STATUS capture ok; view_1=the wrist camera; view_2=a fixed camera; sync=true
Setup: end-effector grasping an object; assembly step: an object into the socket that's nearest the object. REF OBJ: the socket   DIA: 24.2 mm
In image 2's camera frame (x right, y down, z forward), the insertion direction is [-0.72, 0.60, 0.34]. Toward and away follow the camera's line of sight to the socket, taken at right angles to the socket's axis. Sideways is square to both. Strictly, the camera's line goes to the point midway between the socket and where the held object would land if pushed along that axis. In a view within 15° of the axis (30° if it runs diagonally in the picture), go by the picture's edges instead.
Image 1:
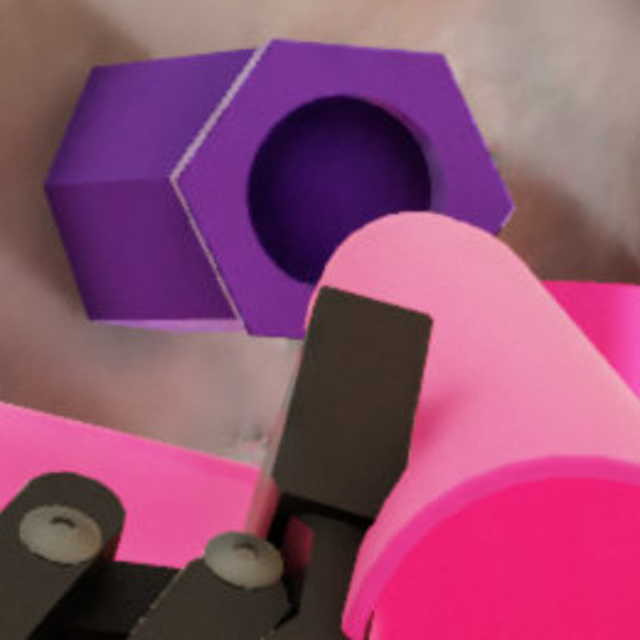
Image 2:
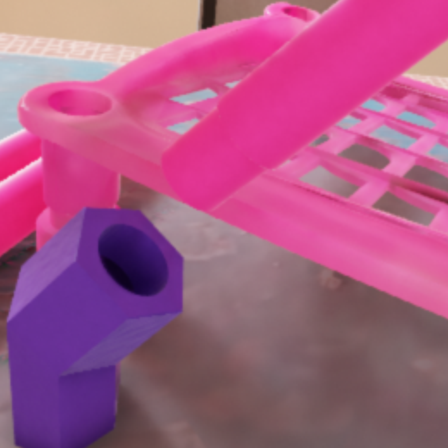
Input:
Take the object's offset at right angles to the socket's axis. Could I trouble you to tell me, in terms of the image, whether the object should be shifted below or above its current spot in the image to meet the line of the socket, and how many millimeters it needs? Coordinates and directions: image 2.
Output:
Below, 6.7 mm
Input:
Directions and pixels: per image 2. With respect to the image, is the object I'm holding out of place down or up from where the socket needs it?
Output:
up
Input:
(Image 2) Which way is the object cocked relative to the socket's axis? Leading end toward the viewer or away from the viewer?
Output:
toward
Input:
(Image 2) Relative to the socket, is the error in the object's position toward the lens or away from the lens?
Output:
Away from the lens
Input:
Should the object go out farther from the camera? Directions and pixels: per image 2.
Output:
No
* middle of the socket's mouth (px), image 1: [347, 194]
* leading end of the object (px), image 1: [415, 311]
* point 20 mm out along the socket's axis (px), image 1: [362, 197]
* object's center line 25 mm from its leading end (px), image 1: [427, 340]
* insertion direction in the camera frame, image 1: [-0.11, -0.04, 0.99]
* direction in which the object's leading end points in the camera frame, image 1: [-0.04, -0.11, 0.99]
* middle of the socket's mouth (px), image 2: [134, 259]
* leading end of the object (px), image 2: [188, 180]
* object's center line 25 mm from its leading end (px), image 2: [251, 131]
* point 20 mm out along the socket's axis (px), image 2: [178, 220]
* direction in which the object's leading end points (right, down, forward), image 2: [-0.77, 0.57, 0.28]
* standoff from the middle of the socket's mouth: 23.5 mm
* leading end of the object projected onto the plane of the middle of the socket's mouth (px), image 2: [138, 225]
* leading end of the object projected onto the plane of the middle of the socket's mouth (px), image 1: [393, 299]
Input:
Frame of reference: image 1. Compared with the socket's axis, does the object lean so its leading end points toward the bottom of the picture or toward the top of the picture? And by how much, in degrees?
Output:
3.5 deg up
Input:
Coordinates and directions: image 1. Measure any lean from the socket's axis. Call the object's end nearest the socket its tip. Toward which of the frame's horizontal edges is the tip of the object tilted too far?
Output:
Toward the top edge
